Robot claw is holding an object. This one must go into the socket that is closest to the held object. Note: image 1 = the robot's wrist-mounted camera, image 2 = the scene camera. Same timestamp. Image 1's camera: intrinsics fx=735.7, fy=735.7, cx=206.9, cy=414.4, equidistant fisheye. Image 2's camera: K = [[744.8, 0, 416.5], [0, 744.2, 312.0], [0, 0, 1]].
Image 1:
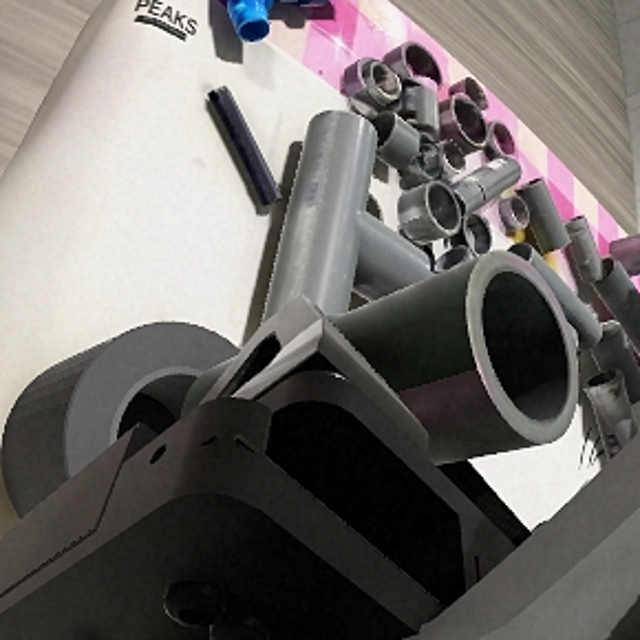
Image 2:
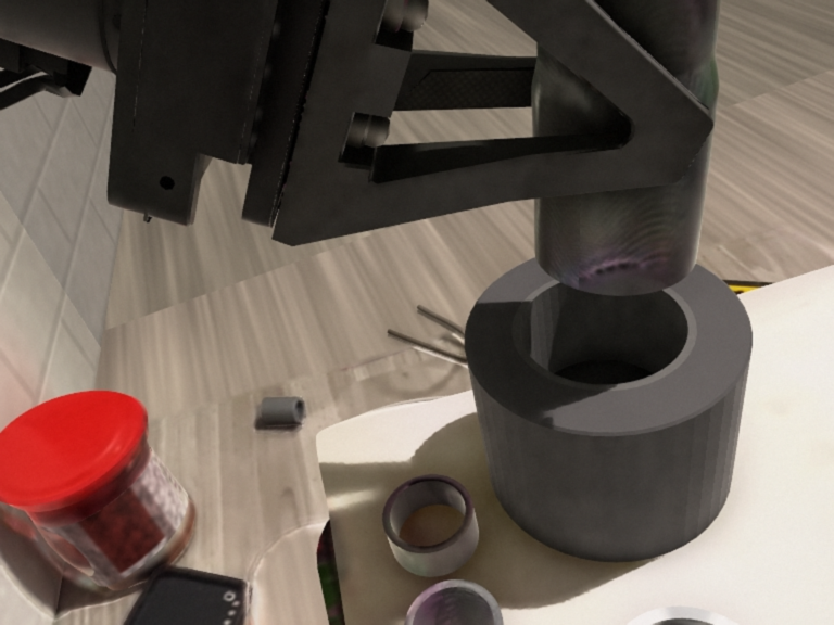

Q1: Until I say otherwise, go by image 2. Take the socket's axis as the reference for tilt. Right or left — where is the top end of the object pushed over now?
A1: It is pushed over to the right.
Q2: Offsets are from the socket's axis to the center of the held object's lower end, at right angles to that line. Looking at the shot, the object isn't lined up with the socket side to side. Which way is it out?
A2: Right
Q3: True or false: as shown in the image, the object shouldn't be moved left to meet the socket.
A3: False
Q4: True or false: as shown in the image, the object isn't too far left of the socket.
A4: True
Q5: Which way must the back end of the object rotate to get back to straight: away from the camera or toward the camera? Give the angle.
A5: Toward the camera, 4°
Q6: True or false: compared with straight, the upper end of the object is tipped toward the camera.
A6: False
